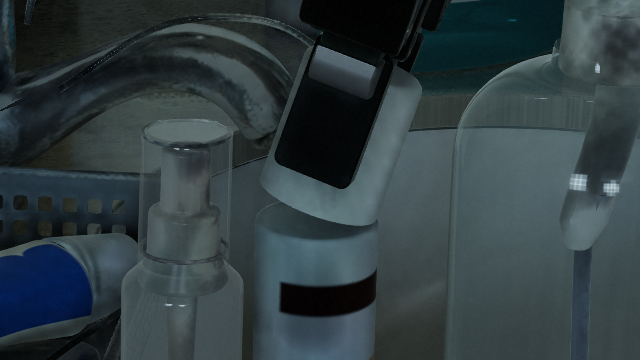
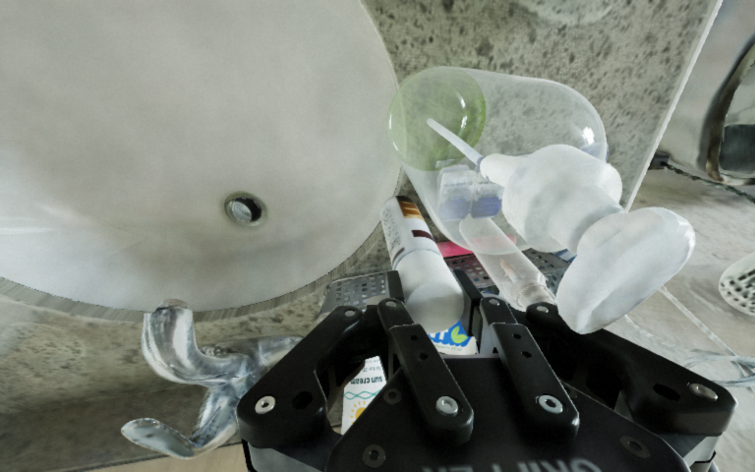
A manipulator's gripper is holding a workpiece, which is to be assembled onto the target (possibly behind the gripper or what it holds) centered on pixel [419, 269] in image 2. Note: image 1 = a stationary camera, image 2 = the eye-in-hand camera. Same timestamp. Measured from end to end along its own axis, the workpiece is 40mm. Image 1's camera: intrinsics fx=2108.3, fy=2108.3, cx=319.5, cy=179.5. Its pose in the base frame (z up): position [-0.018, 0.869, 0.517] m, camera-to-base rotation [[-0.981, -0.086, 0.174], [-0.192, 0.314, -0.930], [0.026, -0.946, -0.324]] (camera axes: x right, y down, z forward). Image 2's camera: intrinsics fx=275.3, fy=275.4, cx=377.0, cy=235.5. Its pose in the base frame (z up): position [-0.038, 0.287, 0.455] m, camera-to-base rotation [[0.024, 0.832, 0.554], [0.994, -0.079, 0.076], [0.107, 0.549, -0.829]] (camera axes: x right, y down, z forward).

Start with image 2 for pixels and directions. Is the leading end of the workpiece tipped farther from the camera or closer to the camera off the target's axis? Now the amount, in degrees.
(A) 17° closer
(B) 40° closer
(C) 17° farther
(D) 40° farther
C
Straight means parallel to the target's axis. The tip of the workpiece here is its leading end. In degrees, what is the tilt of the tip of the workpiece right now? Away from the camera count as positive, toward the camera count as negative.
+17°
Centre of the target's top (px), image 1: (317, 217)
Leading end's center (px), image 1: (318, 198)
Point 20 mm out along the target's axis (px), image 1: (319, 148)
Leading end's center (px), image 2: (420, 274)
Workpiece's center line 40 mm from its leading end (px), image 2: (433, 307)
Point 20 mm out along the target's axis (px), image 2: (426, 290)
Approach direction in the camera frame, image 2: [-0.11, -0.55, 0.83]
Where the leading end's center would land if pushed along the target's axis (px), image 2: (419, 269)
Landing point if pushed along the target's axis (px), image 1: (317, 217)
